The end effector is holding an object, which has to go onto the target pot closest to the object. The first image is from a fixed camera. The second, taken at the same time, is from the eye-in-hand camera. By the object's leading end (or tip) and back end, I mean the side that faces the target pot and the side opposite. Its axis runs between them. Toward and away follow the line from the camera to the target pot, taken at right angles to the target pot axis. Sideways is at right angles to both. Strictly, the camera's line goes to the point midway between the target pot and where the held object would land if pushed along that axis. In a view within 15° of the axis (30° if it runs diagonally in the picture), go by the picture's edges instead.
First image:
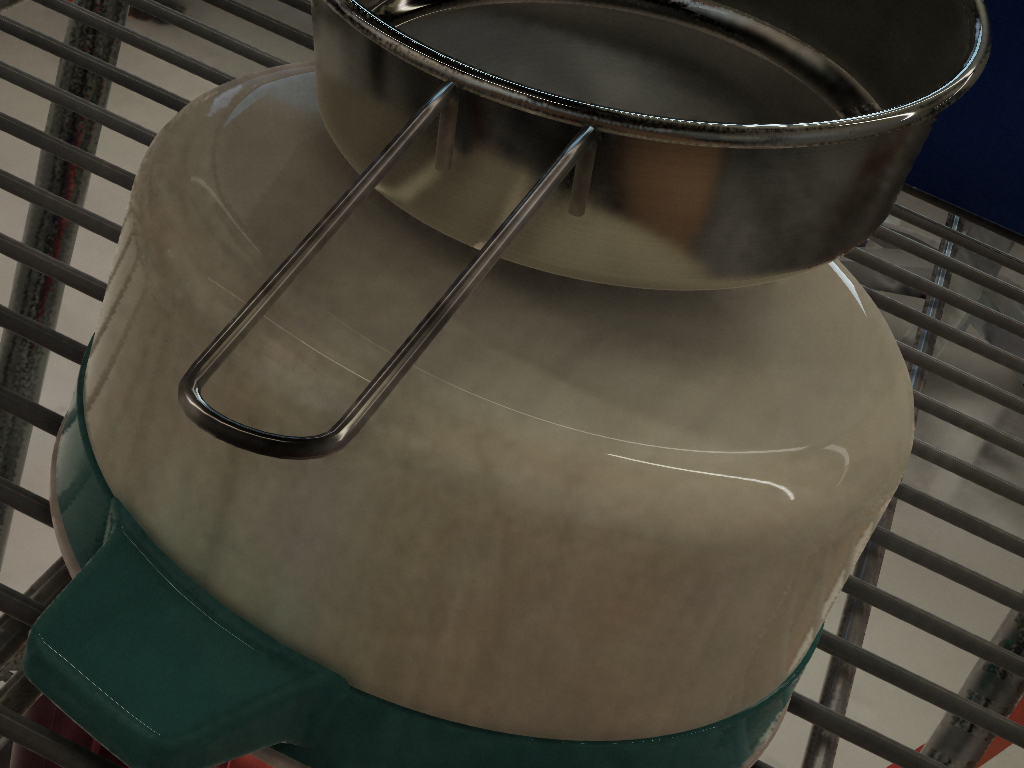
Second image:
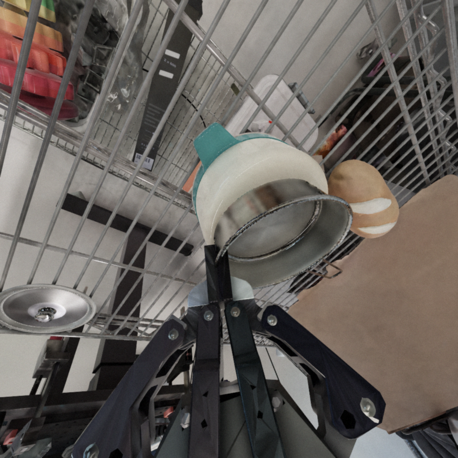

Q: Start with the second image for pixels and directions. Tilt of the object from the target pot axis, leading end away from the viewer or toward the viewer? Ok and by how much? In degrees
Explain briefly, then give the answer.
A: If it were straight, the object would be seen about 44° from end-on
It's seen about 55° from end-on
Its back end leans 55 - 44 = 11° away from the viewer, so its leading end points toward the viewer
Final answer: 11° toward
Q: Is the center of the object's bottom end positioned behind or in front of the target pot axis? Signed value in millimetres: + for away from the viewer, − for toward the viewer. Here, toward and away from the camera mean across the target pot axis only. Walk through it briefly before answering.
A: The second image: leading end at x=266, y=225, target pot at x=271, y=222
The first image: leading end at x=607, y=129, target pot at x=558, y=235
Let g be the gap along the axis, d the offset away from the second image's camera, and s the offset to the right in the second image
s ≈ -4.3 mm
In the second image it looks -0.5 mm out along the axis: 0.7 g + 0.71 d + 0.01 s = -0.5
In the first image it looks 17.5 mm out along the axis: 0.9 g - 0.41 d - 0.16 s = 17.5
Solving: g = 12.7 mm, d = -13.2 mm
Final answer: -13.2
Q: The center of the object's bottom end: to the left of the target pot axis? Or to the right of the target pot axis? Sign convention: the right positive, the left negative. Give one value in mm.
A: -4.3
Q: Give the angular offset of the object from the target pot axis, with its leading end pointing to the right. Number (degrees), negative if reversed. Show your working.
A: Leading end at x=266, y=225
20 mm back along its center line: x=278, y=244
If it were straight, that would be at x=279, y=241
The difference has a component of 2.9 px to the left
At about 1.42 px/mm, that's 2.9 / 1.42 = 2.0 mm
Its back end leans asin(2.0 / 20) = 6° that way, so its leading end points to the right
Final answer: 6
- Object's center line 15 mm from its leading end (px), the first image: x=625, y=39
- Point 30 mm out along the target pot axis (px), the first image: x=630, y=54
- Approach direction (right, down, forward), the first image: [-0.32, 0.80, 0.51]
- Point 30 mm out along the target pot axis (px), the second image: x=289, y=244
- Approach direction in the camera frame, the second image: [-0.27, -0.57, 0.77]
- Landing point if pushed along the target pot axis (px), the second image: x=260, y=216
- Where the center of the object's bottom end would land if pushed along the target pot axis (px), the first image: x=578, y=201
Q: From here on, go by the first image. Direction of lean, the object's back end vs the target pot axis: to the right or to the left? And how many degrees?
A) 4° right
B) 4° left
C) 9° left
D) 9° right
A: C
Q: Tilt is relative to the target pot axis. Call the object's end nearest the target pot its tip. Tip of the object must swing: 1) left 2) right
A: 1
